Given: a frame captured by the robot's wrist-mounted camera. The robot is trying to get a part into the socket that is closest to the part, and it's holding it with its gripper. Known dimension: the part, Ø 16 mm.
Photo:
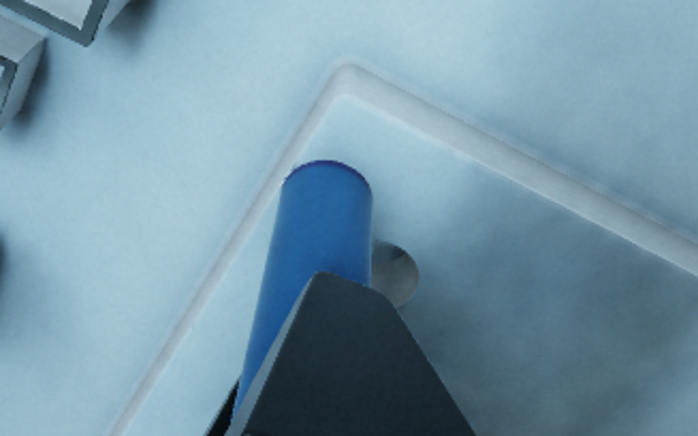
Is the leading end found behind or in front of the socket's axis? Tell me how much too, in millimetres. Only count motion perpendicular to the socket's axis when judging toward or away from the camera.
18.1 mm in front

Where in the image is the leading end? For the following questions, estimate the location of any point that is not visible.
(326, 197)

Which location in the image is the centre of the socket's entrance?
(372, 277)

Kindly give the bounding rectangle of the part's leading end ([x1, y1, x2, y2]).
[281, 158, 372, 233]

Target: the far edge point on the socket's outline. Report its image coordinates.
(370, 311)

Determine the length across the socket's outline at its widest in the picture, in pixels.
90

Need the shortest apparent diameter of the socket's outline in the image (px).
69

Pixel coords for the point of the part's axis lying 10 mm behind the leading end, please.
(322, 233)

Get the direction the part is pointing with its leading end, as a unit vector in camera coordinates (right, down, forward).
[0.11, -0.47, 0.87]

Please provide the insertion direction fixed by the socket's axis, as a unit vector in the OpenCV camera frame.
[0.11, -0.46, 0.88]

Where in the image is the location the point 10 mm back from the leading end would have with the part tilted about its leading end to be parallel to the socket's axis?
(322, 232)

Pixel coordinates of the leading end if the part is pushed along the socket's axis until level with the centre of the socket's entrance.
(327, 193)

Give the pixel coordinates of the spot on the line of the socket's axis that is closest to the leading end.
(372, 281)
